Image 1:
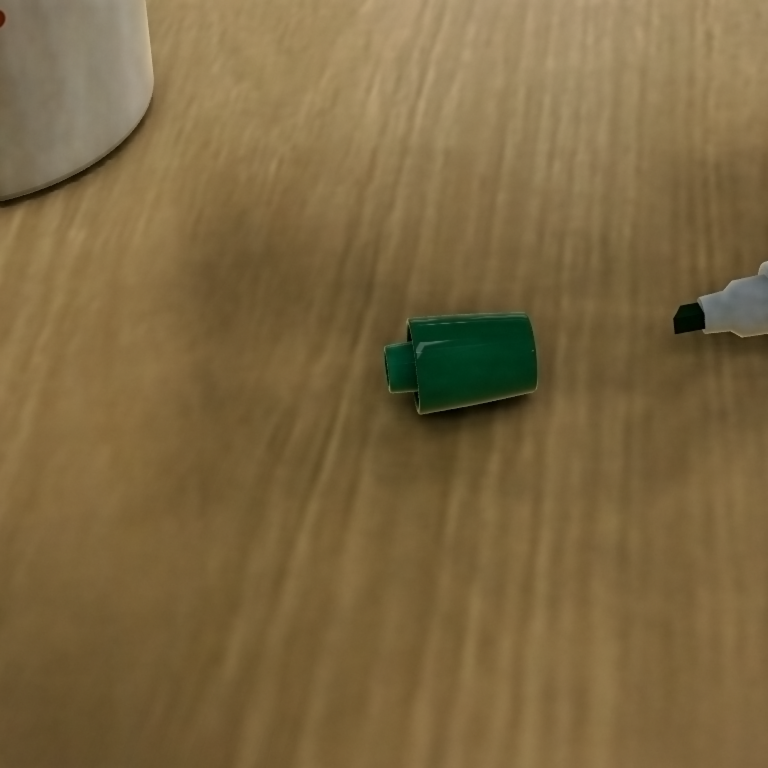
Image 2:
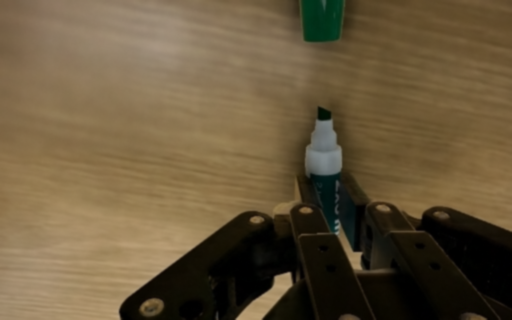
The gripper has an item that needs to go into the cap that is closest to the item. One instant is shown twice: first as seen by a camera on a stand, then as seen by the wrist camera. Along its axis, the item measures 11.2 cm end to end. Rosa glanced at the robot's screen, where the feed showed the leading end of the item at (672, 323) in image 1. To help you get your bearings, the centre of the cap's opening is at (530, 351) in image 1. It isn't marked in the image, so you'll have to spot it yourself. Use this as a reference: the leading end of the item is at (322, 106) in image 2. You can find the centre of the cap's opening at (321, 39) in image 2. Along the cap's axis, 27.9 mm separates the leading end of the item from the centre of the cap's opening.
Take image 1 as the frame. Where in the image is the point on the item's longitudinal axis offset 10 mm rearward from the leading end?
(723, 314)
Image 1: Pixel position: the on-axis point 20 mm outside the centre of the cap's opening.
(631, 339)
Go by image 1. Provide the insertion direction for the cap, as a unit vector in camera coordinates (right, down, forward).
[-0.99, 0.12, -0.05]
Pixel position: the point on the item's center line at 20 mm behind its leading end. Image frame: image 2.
(321, 148)
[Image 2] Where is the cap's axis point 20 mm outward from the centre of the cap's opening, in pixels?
(321, 87)
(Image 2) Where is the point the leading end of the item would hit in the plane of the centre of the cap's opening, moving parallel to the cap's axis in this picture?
(323, 40)
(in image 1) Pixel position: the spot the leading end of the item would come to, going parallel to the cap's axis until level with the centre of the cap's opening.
(530, 340)
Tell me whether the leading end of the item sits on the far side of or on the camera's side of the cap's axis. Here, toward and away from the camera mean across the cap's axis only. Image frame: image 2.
camera's side
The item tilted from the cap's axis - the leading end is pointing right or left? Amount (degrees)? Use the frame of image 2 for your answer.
0 deg
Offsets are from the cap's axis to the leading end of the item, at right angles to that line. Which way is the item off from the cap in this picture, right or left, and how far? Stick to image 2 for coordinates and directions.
Right, 1 mm
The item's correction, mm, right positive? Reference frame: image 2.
-1 mm
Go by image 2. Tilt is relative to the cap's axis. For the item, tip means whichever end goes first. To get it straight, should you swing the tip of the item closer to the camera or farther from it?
closer
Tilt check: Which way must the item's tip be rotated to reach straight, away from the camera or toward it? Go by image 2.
The tip must be rotated 6° toward the camera.
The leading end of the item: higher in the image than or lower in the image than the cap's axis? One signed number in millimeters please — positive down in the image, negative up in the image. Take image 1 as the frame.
-2
